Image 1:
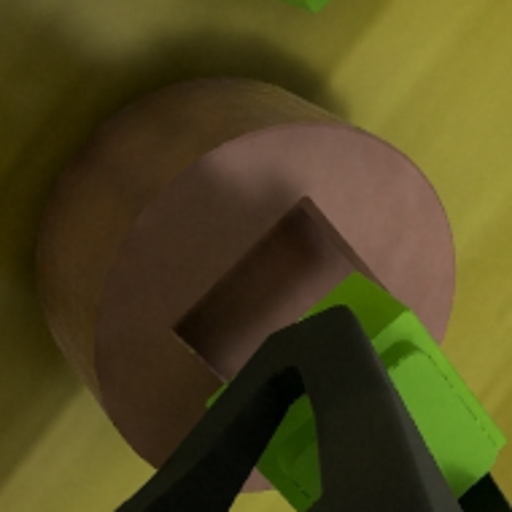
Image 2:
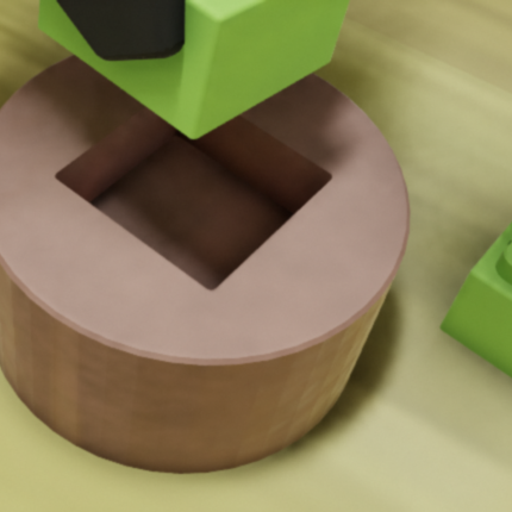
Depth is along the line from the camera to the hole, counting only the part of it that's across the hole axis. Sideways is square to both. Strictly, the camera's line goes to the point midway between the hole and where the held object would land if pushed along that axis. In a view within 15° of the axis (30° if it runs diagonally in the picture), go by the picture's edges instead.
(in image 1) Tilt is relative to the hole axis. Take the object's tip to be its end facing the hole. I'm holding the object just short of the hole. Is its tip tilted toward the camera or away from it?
Away from the camera.
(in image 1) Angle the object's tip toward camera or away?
toward
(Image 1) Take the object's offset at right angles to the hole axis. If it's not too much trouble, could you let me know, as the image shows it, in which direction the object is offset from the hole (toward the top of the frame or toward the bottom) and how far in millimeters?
Toward the bottom of the frame, 5.5 mm
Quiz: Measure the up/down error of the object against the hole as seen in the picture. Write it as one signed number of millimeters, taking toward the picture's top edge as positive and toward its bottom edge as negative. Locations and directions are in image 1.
-5.5 mm
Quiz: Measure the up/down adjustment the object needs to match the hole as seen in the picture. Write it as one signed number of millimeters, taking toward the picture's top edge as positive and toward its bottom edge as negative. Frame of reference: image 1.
+5.5 mm
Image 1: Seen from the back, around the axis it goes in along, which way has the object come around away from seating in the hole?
Clockwise
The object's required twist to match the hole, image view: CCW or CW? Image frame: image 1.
CCW
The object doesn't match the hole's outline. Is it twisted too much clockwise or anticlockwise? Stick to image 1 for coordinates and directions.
clockwise
